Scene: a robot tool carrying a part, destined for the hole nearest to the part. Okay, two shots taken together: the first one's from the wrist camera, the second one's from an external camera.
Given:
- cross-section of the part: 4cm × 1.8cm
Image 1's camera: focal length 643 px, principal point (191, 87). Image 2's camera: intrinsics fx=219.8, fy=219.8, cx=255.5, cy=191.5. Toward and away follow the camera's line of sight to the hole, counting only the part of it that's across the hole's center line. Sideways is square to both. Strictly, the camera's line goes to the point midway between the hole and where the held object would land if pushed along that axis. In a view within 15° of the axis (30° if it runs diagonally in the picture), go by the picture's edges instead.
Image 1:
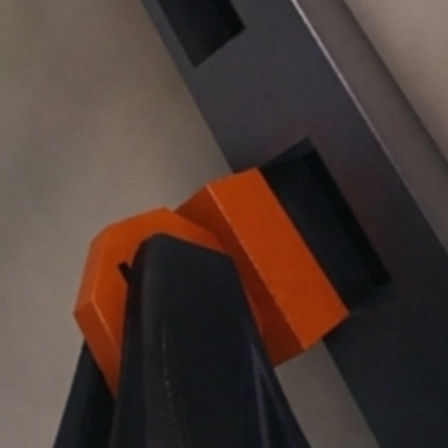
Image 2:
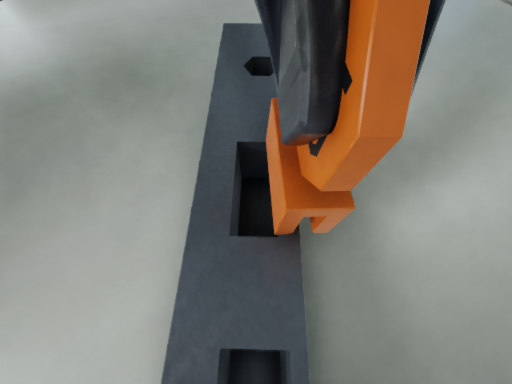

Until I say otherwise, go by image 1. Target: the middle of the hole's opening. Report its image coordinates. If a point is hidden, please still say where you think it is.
(321, 230)
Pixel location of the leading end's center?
(276, 254)
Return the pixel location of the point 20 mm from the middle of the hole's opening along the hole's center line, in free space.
(282, 252)
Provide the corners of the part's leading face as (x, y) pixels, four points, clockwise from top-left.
(212, 202), (257, 166), (350, 313), (296, 343)
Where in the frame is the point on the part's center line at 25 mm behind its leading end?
(217, 287)
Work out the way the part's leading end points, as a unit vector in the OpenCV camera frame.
[0.62, -0.08, 0.78]
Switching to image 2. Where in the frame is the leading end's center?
(293, 181)
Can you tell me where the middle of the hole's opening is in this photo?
(258, 183)
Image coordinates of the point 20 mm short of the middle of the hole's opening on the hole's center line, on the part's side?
(258, 151)
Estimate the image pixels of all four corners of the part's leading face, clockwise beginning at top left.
(265, 140), (308, 139), (327, 233), (274, 234)
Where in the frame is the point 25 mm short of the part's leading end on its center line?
(312, 135)
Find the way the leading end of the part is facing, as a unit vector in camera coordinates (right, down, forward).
[-0.06, 0.46, 0.89]
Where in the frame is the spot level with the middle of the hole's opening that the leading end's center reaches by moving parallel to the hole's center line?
(292, 184)
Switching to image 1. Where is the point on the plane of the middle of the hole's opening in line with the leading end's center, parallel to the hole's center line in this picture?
(280, 251)
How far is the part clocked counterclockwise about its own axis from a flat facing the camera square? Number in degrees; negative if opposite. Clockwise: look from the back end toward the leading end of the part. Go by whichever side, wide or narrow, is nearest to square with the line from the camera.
4
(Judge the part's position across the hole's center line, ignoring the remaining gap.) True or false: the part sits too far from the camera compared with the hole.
True
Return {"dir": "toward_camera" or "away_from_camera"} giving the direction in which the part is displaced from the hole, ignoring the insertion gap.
{"dir": "away_from_camera"}
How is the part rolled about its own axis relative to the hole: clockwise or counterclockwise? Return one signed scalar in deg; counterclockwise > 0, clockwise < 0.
4
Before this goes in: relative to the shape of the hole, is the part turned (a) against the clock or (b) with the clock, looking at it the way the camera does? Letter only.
a
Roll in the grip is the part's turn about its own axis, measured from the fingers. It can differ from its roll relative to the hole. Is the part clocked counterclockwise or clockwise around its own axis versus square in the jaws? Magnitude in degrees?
Counterclockwise, 3 degrees
